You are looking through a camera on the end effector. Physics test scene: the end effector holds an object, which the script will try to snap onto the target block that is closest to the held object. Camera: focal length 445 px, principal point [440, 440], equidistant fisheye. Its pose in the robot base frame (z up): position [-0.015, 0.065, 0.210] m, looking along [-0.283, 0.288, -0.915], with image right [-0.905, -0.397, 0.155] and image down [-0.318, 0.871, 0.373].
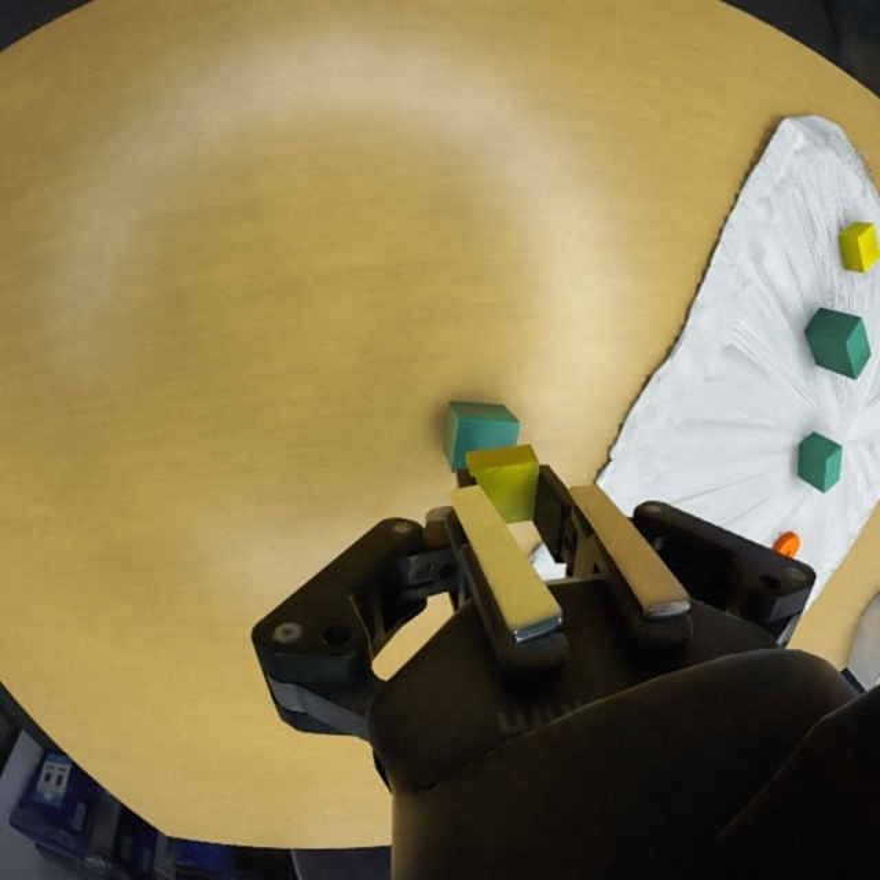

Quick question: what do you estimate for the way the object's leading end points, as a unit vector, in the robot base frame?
[-0.08, -0.10, -0.99]
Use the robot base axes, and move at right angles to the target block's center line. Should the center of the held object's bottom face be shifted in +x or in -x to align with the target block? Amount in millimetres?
-x, 2.2 mm
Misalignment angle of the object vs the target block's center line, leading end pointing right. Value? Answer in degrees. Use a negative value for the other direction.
+6.8
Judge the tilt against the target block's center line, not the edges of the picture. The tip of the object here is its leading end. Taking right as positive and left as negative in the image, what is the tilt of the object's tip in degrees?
6.8°
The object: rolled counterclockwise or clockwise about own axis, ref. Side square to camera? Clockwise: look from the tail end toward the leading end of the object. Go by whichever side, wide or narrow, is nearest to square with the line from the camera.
clockwise
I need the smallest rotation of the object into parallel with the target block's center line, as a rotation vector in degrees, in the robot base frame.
[6, -5, 0]
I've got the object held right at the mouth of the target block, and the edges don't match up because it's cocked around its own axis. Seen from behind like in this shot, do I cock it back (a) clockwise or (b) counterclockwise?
a
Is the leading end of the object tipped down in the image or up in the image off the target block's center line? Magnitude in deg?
up, 3.3 degrees
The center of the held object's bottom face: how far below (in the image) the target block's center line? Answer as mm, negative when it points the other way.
-0.9
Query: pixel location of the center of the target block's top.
[486, 448]
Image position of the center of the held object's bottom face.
[500, 476]
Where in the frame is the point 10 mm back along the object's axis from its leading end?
[504, 489]
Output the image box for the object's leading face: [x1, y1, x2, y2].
[465, 443, 532, 507]
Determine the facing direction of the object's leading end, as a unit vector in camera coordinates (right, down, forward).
[-0.04, -0.43, 0.90]
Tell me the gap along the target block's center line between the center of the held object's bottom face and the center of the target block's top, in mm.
30.8 mm
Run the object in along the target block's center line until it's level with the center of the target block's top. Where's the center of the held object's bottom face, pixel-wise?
[482, 446]
